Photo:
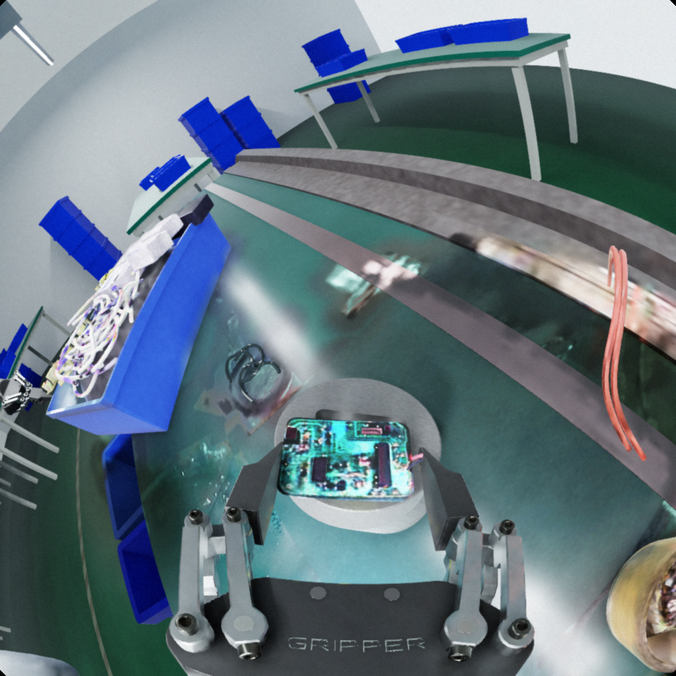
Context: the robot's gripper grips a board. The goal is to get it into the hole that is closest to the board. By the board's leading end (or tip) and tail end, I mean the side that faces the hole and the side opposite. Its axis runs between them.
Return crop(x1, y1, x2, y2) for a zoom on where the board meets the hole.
crop(210, 400, 470, 660)
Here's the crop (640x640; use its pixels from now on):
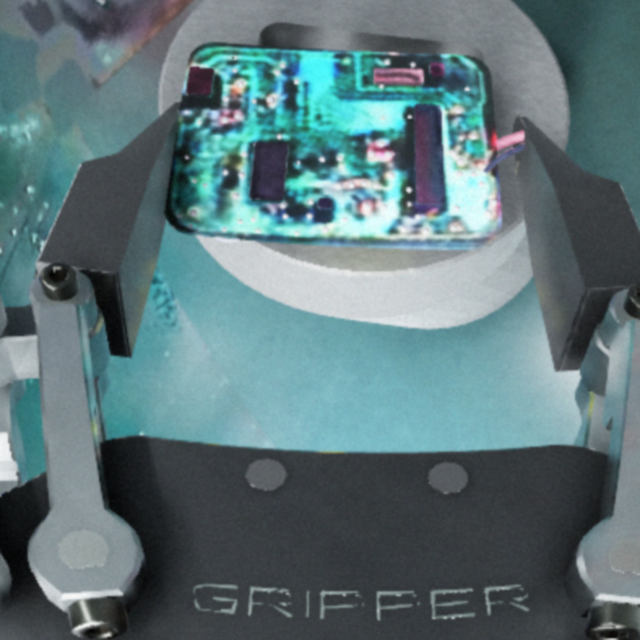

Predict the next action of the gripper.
Swing the board's tail end 7° away from the camera, pivoting on its leading end. Shift the board 3.8 mm right and 34.8 mm away from the camera. Then slide it straight in.
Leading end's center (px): (337, 189)
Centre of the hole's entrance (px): (367, 85)
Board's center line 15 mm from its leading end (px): (340, 161)
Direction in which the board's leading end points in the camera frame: [-0.02, 0.73, 0.68]
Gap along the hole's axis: 7.2 mm
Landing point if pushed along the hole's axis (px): (335, 204)
